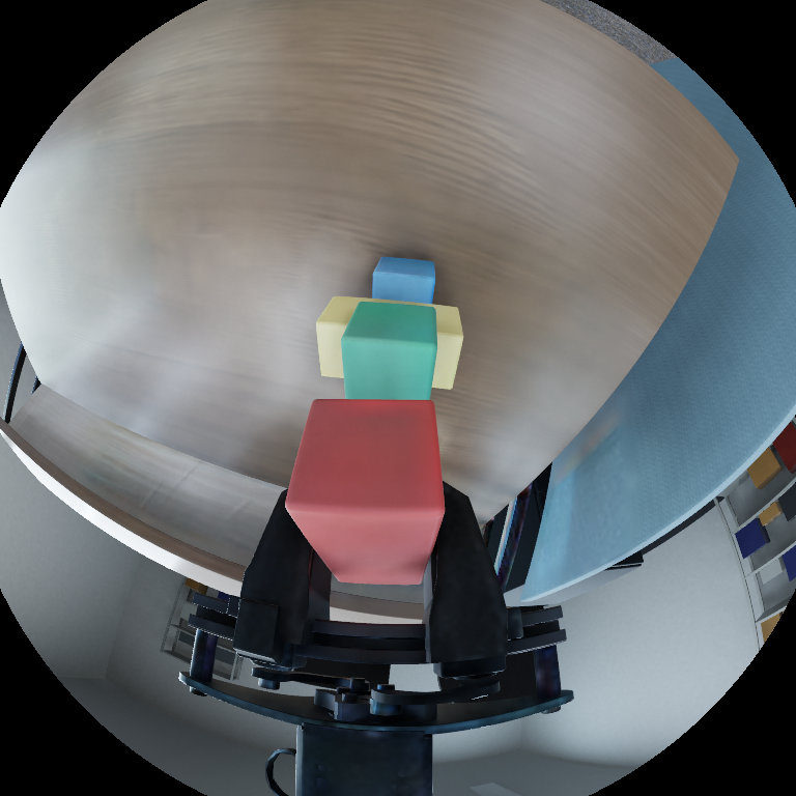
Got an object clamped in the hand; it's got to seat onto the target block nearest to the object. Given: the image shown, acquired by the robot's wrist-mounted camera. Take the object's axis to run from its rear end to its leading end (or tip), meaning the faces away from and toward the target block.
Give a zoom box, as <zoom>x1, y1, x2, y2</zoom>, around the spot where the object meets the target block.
<zoom>210, 260, 580, 630</zoom>
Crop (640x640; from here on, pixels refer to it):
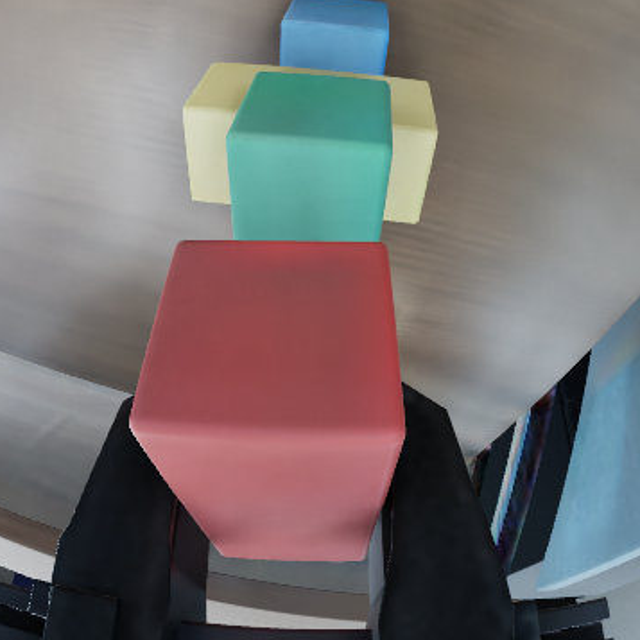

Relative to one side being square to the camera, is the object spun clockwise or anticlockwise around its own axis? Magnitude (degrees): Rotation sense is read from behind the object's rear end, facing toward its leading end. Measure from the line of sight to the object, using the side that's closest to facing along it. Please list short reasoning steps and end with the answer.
Across its leading end, its midline runs from (209, 359) to (372, 362)
Square to the camera, that would run from (208, 356) to (372, 366)
So it's rolled about 5° anticlockwise
=> Anticlockwise, 5 degrees

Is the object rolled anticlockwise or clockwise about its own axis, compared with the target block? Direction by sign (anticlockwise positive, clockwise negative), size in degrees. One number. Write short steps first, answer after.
Across its leading end, its midline runs from (209, 359) to (372, 362)
Matched to the target block, that would run from (209, 357) to (372, 364)
So it's rolled about 3° anticlockwise
=> 3

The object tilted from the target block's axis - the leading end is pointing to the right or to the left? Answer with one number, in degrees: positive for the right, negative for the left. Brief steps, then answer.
Leading end at (290, 362)
20 mm back along its center line: (284, 465)
If it were straight, that would be at (274, 463)
The difference has a component of 10.2 px to the right
At about 6.37 px/mm, that's 10.2 / 6.37 = 1.6 mm
Its rear end leans asin(1.6 / 20) = 5° that way, so its leading end points to the left
=> -5
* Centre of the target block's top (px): (303, 266)
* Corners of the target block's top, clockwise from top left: (222, 134), (395, 148), (361, 358), (242, 345)
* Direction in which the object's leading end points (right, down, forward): [0.01, -0.68, 0.73]
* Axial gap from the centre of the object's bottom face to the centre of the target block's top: 24.4 mm
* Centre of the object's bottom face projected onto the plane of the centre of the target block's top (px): (305, 266)
